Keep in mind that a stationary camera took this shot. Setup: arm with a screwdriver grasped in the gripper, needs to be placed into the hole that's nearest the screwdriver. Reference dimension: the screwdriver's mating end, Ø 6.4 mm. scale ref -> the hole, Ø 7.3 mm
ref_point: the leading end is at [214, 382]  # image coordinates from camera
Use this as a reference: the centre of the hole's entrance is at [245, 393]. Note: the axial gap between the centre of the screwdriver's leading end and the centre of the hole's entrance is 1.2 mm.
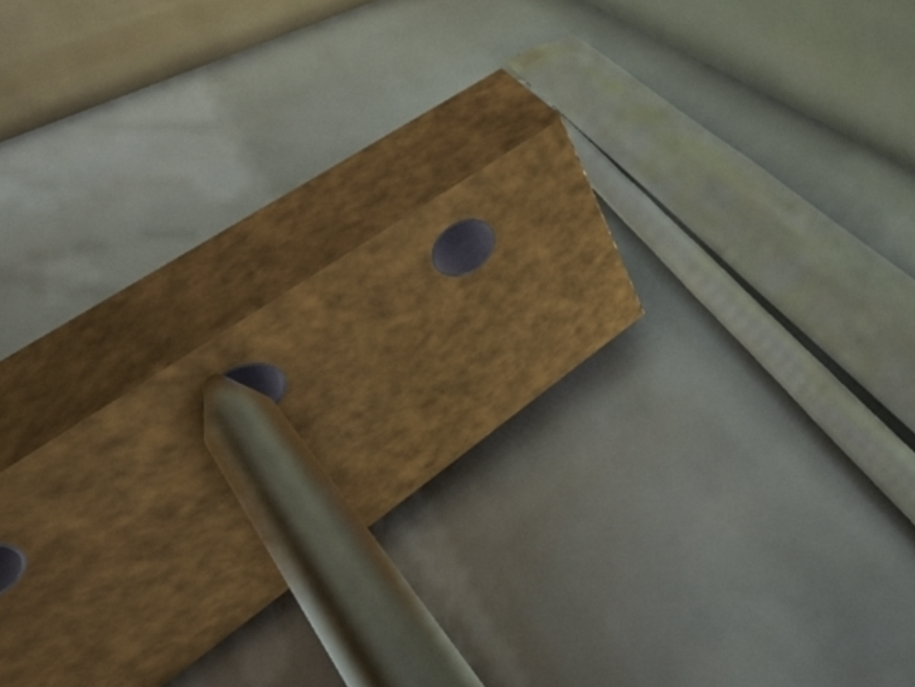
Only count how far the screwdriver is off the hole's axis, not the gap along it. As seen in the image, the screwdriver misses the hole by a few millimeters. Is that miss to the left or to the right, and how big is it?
To the left, 2.4 mm

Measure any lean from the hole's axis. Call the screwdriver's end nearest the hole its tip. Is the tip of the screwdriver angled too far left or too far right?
Too far left

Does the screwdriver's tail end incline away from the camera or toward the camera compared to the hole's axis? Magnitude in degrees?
toward, 4.5 degrees

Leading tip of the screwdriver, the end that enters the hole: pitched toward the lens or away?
Away

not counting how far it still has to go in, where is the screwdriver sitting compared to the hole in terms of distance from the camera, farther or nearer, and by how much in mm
nearer, 4.0 mm

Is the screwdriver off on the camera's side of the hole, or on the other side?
the camera's side

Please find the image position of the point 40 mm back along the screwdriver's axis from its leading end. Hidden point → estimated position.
[409, 671]

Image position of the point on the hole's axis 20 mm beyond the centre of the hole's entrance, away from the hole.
[289, 537]

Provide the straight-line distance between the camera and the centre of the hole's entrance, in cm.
9.6 cm

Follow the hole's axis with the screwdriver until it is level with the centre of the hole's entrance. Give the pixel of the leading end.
[212, 374]
